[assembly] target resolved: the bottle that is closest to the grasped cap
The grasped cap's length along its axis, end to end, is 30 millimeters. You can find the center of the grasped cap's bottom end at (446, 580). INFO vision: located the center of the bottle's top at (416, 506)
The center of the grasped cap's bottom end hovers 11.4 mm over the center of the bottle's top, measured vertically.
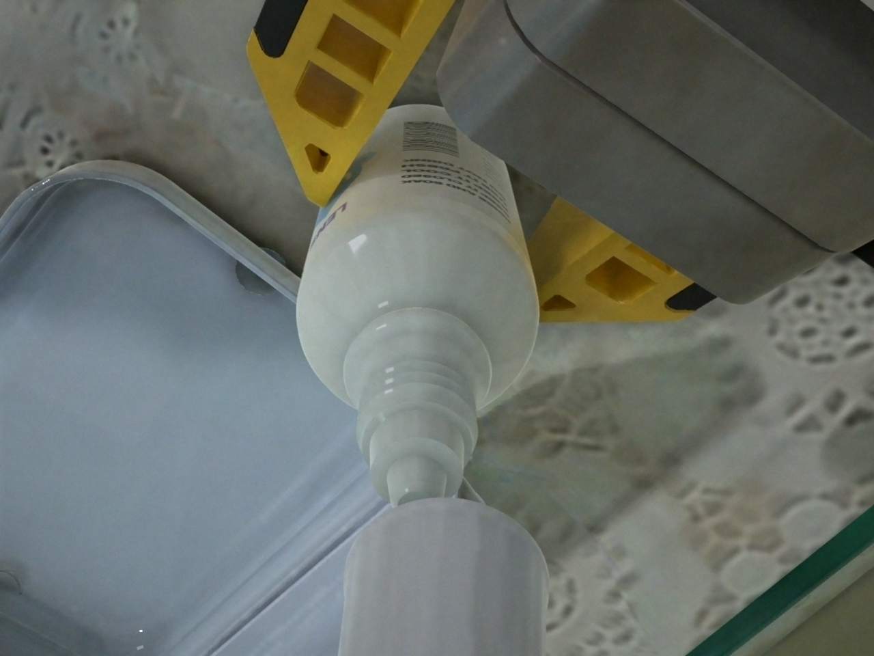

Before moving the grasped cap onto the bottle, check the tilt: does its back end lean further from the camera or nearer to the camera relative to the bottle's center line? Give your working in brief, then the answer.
If it were straight, the grasped cap would be seen about 45° from end-on
It's seen about 39° from end-on
Its back end leans 45 - 39 = 6° nearer to the camera, so its leading end points further from the camera
=> Nearer

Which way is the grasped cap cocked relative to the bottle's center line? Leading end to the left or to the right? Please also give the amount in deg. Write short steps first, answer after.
Leading end at (446, 580)
10 mm back along its center line: (442, 639)
If it were straight, that would be at (447, 646)
The difference has a component of 4.8 px to the left
At about 8.98 px/mm, that's 4.8 / 8.98 = 0.5 mm
Its back end leans asin(0.5 / 10) = 3° that way, so its leading end points to the right
=> 3° right

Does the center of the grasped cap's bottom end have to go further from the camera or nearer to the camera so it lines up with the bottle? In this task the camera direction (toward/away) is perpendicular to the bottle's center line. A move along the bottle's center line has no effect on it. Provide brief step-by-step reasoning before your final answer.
Leading end at (446, 580), bottle at (416, 506)
Gap along the axis ≈ 11.4 mm
Pushed straight on, it lands at (445, 517)
Its miss has a component of 11.3 px further from the camera
Scale that way ≈ 5.84 px/mm
Offset = 11.3 / 5.84 = 1.9 mm
=> Nearer

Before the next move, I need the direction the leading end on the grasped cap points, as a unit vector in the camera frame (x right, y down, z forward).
[0.05, -0.39, 0.92]

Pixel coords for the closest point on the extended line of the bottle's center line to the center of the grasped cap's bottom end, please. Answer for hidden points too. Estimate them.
(414, 568)
